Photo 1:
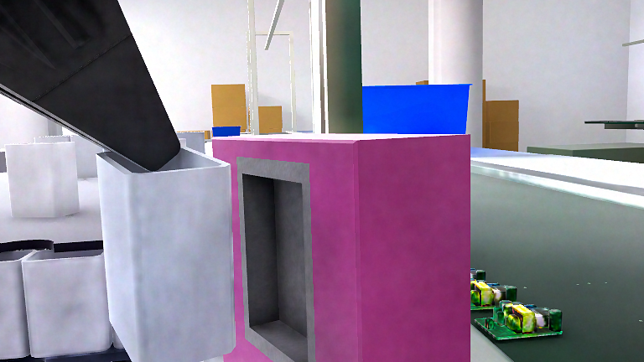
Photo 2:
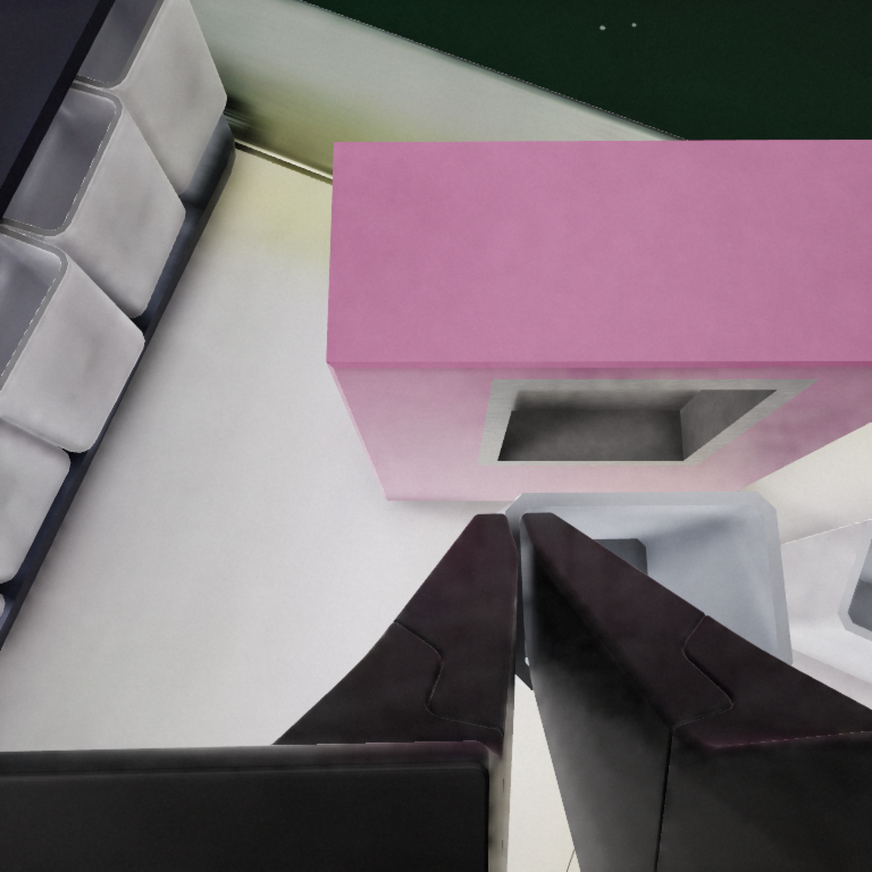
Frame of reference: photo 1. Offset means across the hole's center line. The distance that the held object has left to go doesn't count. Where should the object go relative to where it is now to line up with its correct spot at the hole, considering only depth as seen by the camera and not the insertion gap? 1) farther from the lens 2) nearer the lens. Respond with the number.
2
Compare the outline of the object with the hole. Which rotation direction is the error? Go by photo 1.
Clockwise
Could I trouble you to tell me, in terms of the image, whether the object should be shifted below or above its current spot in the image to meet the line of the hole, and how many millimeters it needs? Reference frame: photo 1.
Below, 9.0 mm
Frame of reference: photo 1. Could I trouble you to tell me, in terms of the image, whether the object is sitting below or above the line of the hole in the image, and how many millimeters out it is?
Above, 9.0 mm
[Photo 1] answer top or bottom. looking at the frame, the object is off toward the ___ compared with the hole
top
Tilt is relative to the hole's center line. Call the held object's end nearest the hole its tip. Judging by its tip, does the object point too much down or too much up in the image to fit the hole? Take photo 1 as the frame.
up
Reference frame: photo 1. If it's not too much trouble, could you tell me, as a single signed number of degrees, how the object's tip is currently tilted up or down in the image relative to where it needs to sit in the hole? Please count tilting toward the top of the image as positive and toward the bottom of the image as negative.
+1.7°
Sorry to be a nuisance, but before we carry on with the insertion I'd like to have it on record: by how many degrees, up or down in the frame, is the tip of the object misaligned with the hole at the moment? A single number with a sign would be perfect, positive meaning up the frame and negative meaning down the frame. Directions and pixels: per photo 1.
+1.7°
